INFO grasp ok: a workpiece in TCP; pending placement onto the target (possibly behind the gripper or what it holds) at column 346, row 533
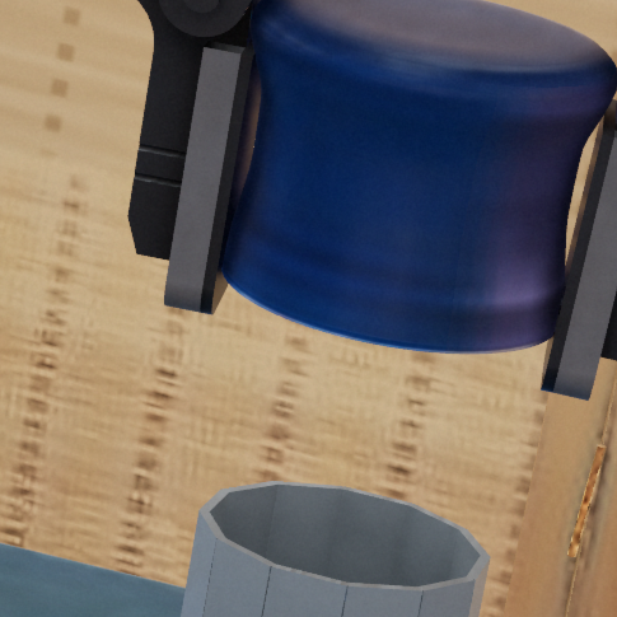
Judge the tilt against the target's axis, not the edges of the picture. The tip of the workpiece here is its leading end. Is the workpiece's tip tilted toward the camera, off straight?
No.
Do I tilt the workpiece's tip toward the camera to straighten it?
Yes.
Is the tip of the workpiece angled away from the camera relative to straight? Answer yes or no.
yes
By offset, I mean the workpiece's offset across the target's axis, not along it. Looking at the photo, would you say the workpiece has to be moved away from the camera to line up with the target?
No
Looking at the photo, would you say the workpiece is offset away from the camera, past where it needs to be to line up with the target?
Yes
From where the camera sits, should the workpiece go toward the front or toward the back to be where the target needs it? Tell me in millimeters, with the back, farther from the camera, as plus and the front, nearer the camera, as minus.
-4.8 mm
